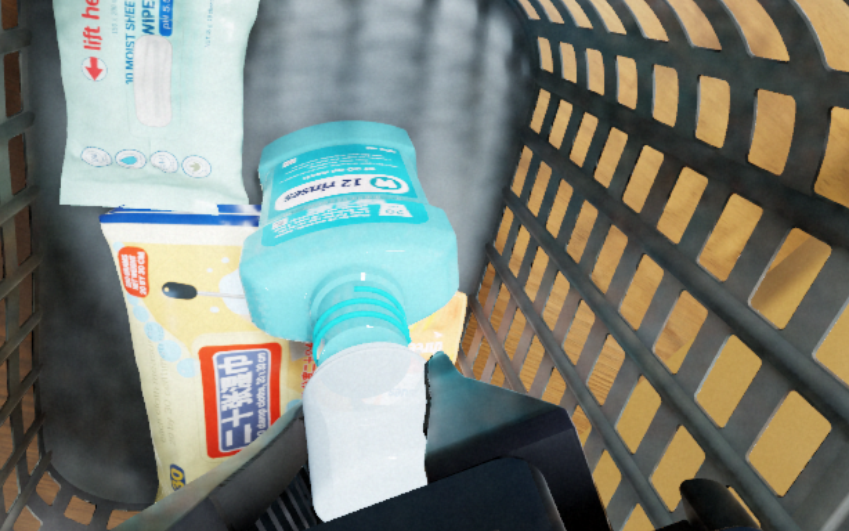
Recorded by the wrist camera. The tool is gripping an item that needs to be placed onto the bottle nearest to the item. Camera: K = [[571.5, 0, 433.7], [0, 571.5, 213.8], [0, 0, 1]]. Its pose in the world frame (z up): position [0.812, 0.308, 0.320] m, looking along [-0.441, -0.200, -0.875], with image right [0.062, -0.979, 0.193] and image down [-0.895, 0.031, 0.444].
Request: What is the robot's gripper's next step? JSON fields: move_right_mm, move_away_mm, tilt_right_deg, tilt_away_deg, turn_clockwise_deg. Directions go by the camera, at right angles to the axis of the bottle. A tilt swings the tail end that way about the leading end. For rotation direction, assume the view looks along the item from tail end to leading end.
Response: {"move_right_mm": -0.2, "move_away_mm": 2.8, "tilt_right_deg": -2, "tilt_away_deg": -13, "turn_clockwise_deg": 0}
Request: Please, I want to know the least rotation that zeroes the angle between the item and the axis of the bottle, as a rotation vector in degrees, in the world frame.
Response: [-4, 12, 0]
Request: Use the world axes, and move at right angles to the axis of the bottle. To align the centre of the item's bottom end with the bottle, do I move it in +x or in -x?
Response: -x
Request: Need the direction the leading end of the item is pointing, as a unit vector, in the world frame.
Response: [0.21, 0.06, -0.98]
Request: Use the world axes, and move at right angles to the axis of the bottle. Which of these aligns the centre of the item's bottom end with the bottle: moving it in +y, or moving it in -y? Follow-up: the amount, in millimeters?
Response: 0.1 mm -y
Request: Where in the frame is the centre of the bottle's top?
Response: [365, 365]
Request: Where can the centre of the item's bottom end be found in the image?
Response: [367, 379]
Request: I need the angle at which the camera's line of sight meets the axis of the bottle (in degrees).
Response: 41
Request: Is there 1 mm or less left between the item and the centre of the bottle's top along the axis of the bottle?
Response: no
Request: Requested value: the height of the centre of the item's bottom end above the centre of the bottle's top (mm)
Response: 8.4
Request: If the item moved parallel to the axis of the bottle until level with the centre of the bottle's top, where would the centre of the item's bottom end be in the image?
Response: [364, 358]
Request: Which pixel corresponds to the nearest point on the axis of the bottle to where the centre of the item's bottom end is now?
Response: [367, 387]
